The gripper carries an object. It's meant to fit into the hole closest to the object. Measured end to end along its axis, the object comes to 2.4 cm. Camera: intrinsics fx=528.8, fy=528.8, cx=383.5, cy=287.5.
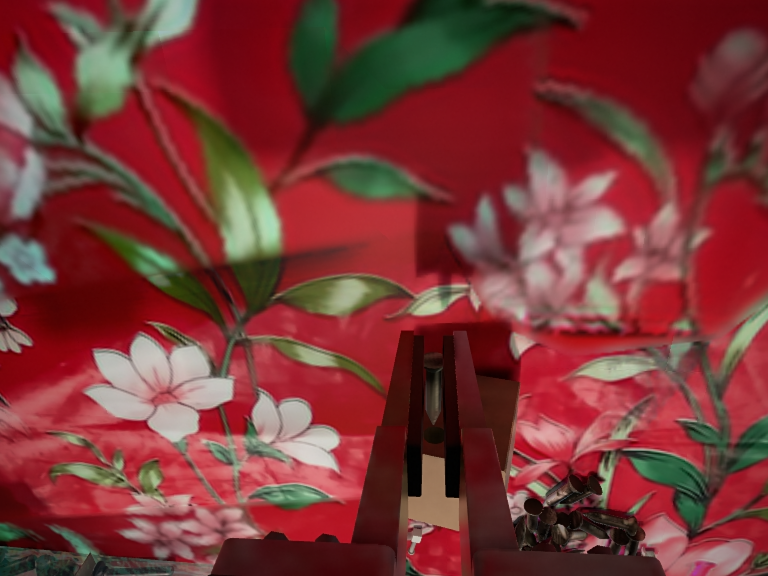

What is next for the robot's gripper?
Shift the object 4 mm away from the camera. Then guide it straight in.

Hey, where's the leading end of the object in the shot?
(433, 424)

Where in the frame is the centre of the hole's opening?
(434, 435)

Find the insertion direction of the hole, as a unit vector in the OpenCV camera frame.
[0.05, 0.87, 0.49]

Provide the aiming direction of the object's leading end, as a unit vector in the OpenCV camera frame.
[0.04, 0.88, 0.47]

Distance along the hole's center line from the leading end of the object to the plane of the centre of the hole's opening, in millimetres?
8 mm

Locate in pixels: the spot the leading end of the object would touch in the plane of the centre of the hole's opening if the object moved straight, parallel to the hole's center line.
(433, 443)

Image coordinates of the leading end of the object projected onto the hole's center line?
(434, 416)
